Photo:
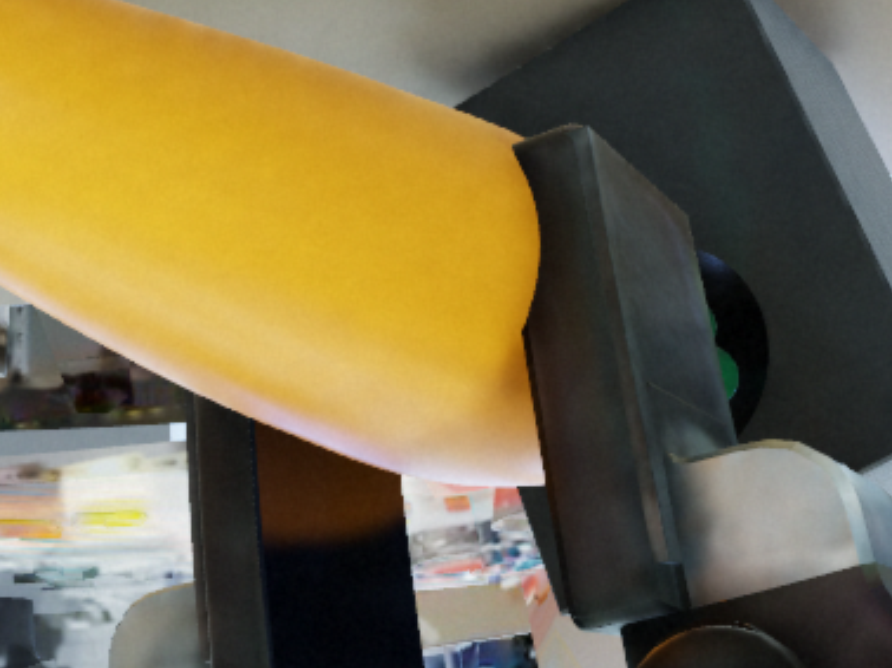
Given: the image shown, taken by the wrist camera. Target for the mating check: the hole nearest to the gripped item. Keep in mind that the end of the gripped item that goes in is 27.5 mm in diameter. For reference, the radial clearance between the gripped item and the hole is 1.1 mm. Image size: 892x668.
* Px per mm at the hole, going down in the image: 8.1
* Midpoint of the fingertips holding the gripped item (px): x=428, y=230
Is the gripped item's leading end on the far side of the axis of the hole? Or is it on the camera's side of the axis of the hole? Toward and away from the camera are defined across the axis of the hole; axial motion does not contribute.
Camera's side
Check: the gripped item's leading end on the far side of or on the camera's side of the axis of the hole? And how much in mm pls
3 mm to the camera's side
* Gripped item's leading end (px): x=659, y=375
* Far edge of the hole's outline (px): x=558, y=323
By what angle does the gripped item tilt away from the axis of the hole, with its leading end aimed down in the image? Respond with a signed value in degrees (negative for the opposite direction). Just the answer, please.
-0.5
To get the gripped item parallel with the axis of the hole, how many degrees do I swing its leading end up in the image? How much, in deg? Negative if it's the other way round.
-0.5
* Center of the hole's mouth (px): x=654, y=361
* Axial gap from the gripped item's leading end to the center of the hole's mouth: 3 mm
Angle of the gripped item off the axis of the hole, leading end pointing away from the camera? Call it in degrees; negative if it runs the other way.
8.0
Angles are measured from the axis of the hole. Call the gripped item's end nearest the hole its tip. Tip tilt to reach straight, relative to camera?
8.0° toward the camera.
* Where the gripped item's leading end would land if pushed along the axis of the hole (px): x=671, y=380
